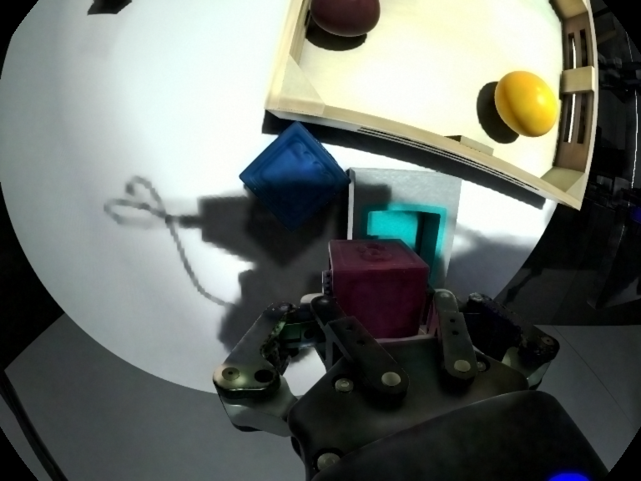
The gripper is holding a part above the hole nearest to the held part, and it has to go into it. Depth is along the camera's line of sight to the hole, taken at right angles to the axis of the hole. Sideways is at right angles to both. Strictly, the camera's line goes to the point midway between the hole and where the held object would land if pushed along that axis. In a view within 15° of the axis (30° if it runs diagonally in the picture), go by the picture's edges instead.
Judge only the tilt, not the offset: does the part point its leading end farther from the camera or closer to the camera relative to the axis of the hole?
farther
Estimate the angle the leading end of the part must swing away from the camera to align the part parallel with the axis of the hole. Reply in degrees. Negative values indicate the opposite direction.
-2
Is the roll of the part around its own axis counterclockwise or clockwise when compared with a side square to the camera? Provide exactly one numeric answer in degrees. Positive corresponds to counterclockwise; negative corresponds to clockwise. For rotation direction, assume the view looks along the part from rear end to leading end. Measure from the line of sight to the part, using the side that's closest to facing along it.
-23
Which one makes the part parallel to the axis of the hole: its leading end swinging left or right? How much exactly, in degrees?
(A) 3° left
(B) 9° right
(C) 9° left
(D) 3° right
D
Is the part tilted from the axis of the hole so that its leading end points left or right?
left
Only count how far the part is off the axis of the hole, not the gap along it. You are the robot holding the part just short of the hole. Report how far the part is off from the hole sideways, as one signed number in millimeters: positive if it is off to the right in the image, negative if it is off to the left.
-33.9 mm
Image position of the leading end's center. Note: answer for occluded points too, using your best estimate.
(364, 273)
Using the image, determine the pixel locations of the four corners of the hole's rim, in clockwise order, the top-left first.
(368, 209), (441, 212), (429, 280), (363, 282)
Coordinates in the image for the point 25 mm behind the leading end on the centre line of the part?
(370, 288)
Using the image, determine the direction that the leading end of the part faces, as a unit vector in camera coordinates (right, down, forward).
[-0.01, -0.29, 0.96]
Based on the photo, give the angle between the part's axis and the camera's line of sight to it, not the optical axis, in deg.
27
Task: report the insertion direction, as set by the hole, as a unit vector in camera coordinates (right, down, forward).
[0.03, -0.35, 0.94]
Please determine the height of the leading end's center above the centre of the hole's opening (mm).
9.7
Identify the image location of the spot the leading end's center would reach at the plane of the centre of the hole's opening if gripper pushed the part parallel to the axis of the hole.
(362, 267)
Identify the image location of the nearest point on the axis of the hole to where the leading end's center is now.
(405, 253)
